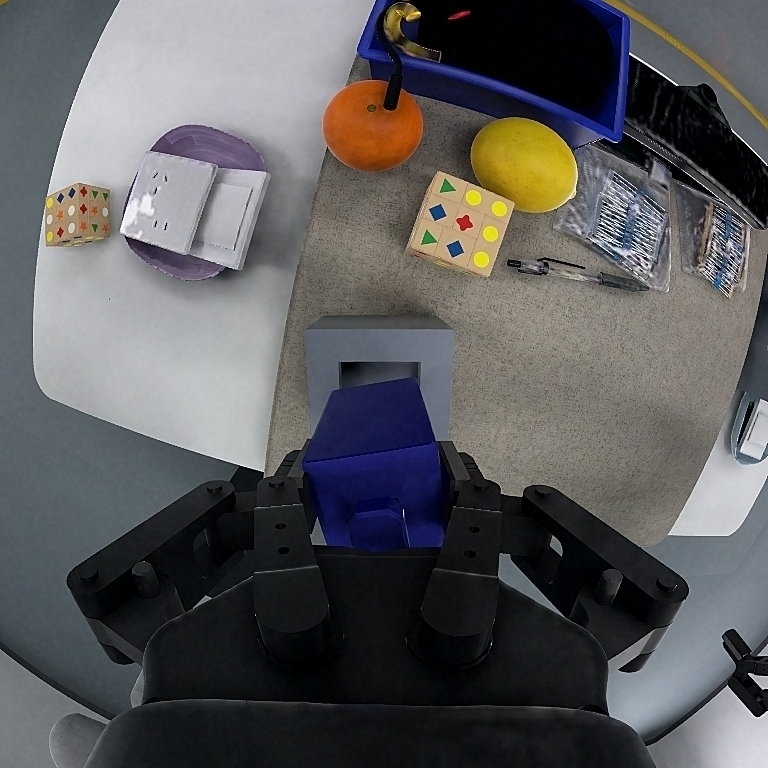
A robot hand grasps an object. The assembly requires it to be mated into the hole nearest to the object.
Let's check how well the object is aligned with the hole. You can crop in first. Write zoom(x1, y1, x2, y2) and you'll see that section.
zoom(260, 340, 520, 600)
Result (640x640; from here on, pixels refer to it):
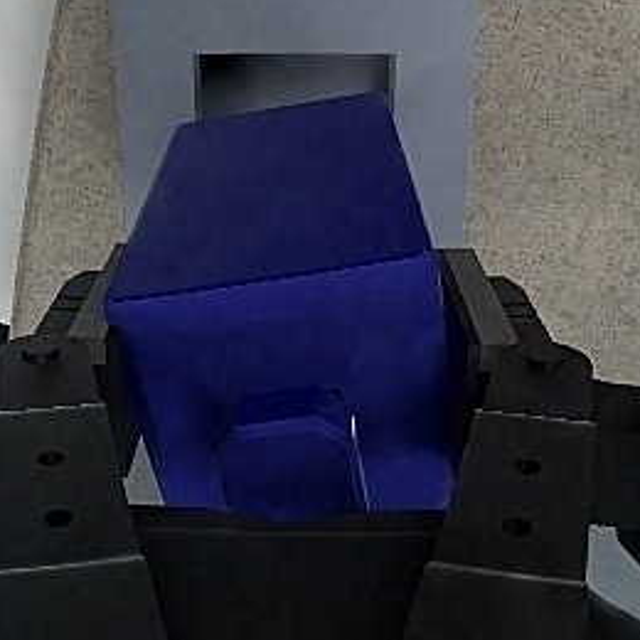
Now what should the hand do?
Twist the object 10° clockwise, as seen from its rear end. Then push it straight in.
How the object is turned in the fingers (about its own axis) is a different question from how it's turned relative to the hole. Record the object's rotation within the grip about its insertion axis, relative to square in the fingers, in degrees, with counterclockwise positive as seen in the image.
+11°
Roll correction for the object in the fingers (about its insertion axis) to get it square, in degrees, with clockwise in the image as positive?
11°
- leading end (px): [297, 204]
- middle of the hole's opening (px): [294, 149]
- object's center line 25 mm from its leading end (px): [296, 254]
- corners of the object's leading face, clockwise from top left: [174, 123], [385, 87], [413, 278], [217, 308]
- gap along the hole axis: 34.6 mm
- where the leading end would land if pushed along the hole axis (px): [297, 150]
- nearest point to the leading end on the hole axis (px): [294, 202]
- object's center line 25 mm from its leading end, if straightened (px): [298, 254]
